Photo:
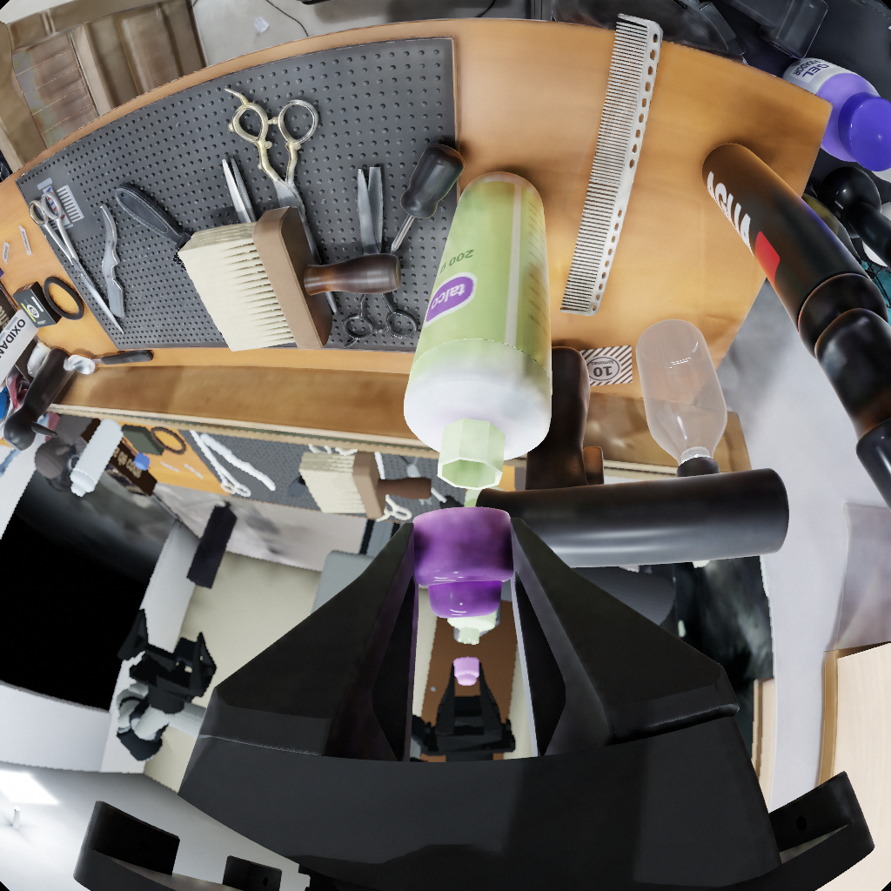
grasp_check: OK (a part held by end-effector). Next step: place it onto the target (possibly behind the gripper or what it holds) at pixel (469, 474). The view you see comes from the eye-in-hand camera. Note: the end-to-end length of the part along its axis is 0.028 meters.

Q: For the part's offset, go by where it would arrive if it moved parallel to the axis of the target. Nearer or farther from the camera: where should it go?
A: farther
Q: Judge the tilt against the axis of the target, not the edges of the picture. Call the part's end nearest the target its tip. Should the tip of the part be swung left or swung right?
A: It should be swung right.
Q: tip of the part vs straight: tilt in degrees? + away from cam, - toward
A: -10°
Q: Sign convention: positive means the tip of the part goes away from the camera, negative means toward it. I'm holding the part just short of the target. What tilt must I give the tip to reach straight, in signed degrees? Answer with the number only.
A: 10
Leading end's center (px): [461, 517]
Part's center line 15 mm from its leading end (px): [464, 570]
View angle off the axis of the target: 62°
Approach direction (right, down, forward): [0.14, -0.84, 0.53]
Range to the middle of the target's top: 14.1 cm
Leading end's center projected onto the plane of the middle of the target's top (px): [469, 455]
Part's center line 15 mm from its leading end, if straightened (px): [453, 568]
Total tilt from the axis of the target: 15°
